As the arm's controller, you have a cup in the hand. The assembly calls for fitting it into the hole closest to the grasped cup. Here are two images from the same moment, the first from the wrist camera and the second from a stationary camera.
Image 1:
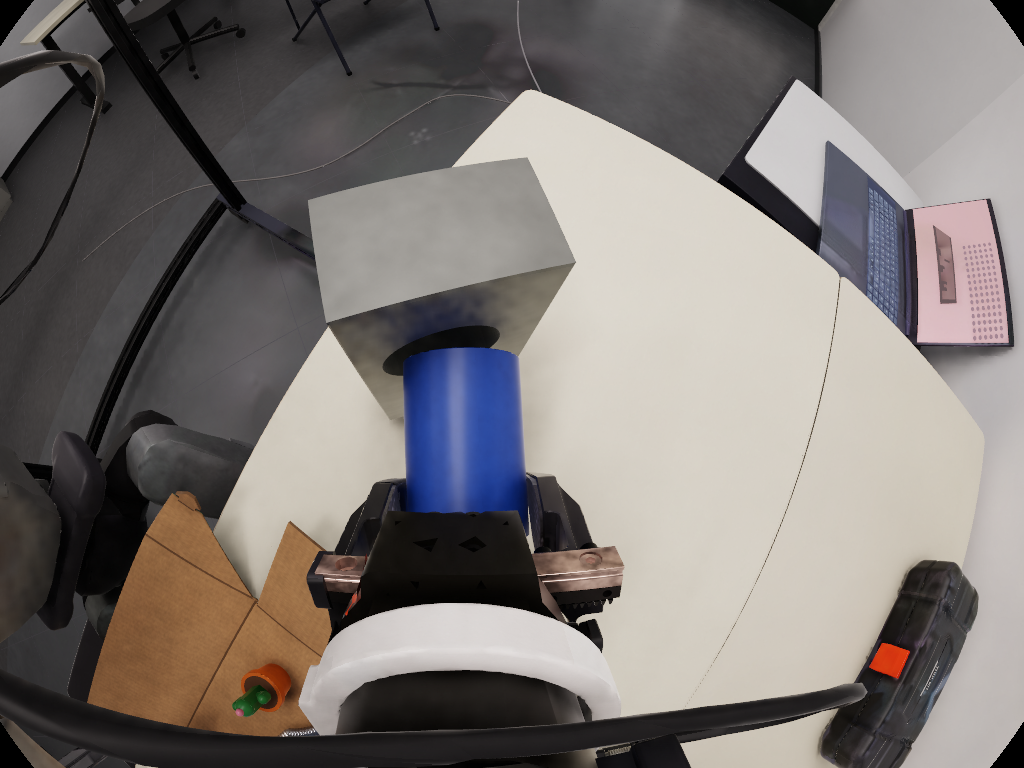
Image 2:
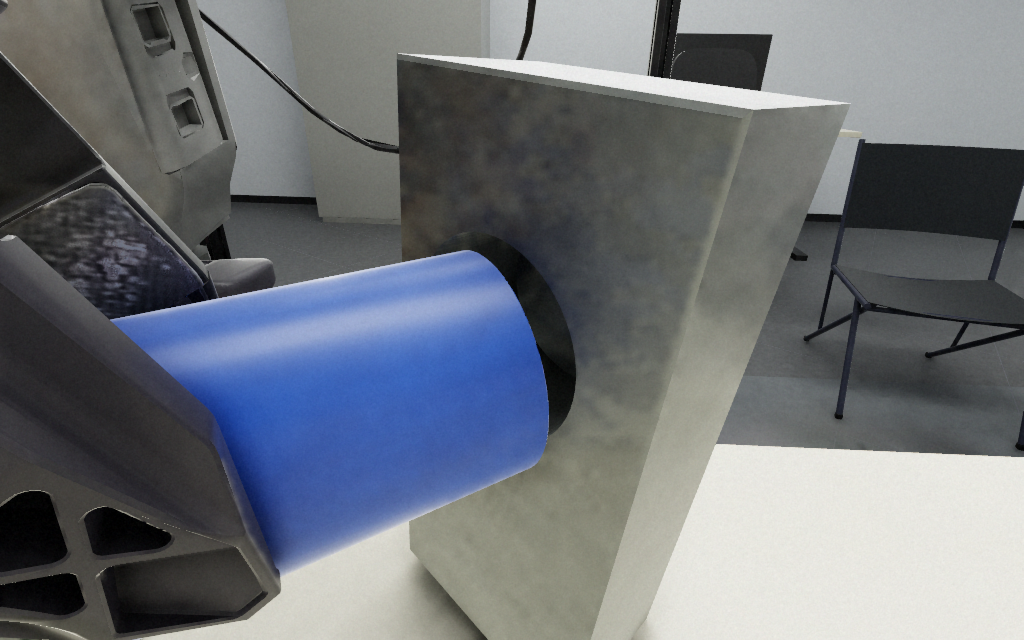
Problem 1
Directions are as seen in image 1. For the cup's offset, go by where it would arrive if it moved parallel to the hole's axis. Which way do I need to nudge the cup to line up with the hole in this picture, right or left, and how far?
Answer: Left, 7 mm
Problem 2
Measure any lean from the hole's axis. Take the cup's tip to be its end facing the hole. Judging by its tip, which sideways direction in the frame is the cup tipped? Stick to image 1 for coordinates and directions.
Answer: Right
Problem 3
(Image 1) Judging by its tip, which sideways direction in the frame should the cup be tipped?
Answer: Left
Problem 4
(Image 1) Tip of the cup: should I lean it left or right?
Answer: Left.
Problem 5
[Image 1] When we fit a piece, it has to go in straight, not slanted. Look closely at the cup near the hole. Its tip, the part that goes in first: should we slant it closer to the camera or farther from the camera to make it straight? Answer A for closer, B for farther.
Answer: B
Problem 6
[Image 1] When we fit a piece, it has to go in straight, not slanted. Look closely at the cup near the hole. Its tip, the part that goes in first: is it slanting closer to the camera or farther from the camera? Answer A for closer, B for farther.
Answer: A
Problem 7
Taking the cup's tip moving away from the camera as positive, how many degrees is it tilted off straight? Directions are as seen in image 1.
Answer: -2°
